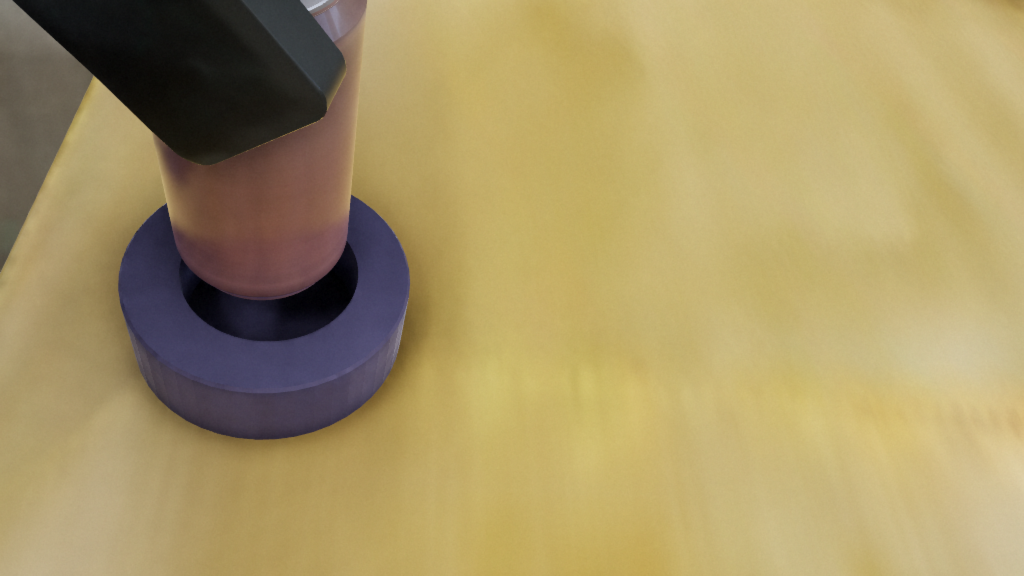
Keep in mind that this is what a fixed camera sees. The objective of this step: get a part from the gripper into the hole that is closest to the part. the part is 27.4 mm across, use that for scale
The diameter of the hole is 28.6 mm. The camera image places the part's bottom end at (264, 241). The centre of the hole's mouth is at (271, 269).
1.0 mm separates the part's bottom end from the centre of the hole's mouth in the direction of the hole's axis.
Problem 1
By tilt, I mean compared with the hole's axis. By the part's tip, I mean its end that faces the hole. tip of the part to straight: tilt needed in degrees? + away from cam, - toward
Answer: -4°

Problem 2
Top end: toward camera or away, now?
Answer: toward

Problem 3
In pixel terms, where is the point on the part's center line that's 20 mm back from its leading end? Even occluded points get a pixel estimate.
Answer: (259, 161)

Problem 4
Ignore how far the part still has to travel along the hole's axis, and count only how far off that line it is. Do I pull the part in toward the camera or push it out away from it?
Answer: Pull it in toward the camera, 5.4 mm.

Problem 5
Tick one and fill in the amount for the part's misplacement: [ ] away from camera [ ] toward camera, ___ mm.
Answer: Away from camera, 5.4 mm

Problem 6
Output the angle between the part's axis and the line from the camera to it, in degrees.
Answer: 37°

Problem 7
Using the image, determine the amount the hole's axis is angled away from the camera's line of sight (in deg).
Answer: 39°

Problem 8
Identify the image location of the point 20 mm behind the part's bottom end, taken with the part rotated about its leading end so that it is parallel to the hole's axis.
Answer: (260, 155)

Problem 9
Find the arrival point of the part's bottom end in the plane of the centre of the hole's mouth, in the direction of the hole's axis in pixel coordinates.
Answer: (264, 245)

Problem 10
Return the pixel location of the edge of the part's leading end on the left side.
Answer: (185, 243)

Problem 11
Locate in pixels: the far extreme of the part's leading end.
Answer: (262, 186)

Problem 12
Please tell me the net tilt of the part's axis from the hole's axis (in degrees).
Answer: 4°
